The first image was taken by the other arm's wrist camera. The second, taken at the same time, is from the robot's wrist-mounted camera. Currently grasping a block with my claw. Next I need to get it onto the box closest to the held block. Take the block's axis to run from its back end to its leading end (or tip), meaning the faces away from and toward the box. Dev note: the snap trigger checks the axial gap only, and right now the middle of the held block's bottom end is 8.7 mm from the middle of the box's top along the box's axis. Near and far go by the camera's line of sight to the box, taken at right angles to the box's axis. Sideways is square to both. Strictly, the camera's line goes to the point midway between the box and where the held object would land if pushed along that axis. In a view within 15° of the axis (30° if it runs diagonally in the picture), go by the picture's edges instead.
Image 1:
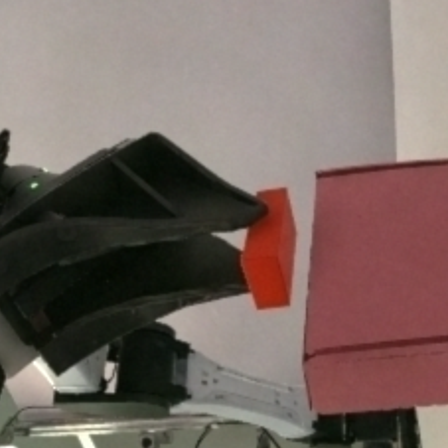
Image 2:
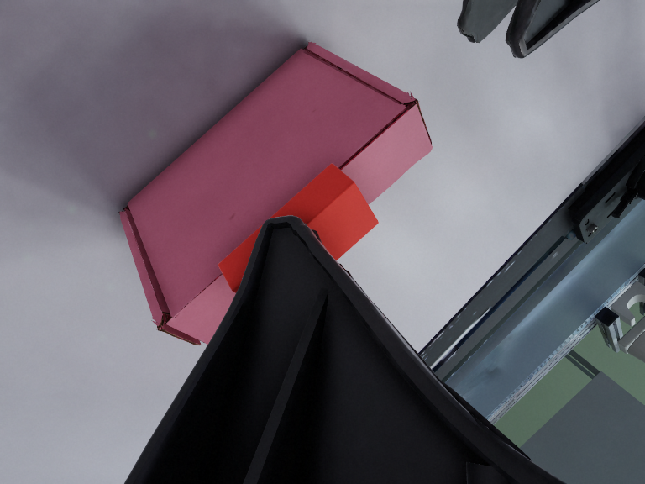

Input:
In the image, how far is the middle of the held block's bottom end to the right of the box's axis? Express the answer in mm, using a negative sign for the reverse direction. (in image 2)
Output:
-4.4
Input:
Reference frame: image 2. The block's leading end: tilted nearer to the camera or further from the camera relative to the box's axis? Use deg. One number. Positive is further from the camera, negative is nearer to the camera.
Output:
-3
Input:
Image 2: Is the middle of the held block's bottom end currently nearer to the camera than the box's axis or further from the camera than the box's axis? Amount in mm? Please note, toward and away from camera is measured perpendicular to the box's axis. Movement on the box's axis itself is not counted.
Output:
Nearer, 12.4 mm
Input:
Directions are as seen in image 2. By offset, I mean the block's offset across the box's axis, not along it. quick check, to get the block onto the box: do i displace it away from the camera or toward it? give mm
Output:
away from the camera, 12.4 mm
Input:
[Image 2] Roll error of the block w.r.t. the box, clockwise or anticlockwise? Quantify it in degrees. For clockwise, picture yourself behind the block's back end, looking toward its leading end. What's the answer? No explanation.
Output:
0°
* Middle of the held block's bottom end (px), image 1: (288, 242)
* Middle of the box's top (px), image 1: (313, 272)
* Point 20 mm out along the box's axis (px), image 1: (264, 275)
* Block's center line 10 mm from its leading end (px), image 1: (263, 246)
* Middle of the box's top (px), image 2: (306, 230)
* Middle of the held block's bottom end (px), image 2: (292, 231)
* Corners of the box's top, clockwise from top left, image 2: (162, 325), (417, 98), (434, 146), (209, 346)
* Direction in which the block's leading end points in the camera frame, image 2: [-0.51, -0.57, 0.64]
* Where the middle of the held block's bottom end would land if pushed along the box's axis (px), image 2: (282, 219)
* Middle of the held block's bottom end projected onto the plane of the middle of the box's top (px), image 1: (310, 241)
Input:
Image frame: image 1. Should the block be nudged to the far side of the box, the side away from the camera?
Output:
Yes
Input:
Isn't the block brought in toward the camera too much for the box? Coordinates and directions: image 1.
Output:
Yes
